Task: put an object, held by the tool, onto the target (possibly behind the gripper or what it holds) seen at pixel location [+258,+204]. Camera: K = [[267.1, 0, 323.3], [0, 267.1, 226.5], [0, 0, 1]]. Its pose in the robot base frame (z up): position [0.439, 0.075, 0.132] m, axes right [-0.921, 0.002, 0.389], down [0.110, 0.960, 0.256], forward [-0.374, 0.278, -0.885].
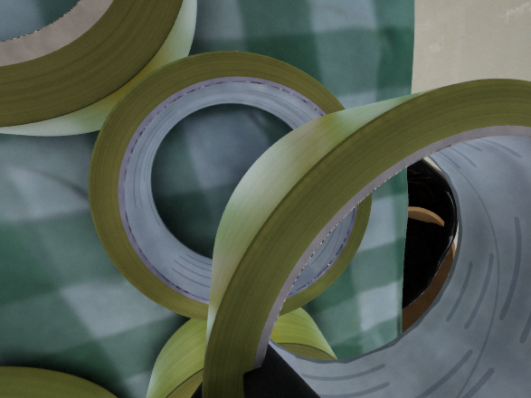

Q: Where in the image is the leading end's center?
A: (364, 260)
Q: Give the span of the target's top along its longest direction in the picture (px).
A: 287
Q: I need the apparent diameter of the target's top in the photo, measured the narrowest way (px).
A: 271
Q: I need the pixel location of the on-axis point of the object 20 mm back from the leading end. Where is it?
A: (401, 292)
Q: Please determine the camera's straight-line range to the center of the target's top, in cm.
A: 9.2 cm
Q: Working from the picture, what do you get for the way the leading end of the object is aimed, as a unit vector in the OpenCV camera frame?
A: [-0.34, -0.30, 0.89]
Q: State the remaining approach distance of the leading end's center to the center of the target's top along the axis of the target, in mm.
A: Can't tell exactly from nearly end-on: roughly 13 to 24 mm. A side view would settle it.
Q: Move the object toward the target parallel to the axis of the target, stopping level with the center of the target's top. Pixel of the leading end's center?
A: (336, 241)
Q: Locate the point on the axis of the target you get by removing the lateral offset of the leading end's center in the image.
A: (272, 219)
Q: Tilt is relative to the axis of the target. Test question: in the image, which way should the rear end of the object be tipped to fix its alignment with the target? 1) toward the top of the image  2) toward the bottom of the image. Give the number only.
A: 1
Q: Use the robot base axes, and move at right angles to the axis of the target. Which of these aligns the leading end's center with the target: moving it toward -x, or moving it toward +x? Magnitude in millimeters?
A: 29 mm +x
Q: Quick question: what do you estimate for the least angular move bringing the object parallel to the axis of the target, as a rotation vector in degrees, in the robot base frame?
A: [2, -3, 0]
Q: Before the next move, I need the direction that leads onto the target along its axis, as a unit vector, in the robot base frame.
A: [0.00, 0.00, -1.00]
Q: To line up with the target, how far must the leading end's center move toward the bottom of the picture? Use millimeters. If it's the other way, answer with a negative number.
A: -17
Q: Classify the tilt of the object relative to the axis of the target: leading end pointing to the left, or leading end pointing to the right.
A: Right
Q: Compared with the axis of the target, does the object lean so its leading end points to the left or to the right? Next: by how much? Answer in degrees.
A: 3° right
